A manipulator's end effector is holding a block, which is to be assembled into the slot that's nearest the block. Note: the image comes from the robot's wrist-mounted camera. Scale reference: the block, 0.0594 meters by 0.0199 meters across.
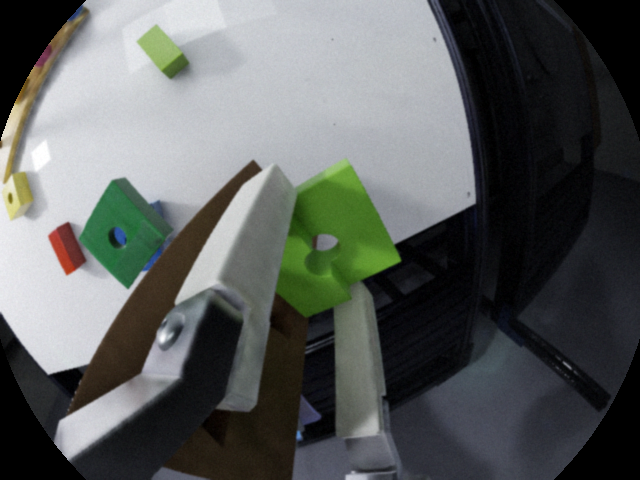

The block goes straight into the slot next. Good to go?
Not yet. Tilt the block's tail end 6° towards the camera, pivoting on its leading end. Roll it 3° clockwise, as seen from its tail end. Move the block 4 mm down in the image and 9 mm towards the camera. Then slide it straight in.
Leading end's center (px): (273, 274)
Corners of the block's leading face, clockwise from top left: (239, 223), (306, 291), (305, 318), (228, 247)
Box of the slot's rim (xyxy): [198, 240, 294, 339]
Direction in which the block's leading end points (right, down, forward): [-0.85, 0.44, 0.28]
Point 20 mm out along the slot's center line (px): (281, 278)
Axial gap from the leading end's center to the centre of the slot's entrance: 11 mm
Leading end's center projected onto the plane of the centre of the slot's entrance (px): (260, 281)
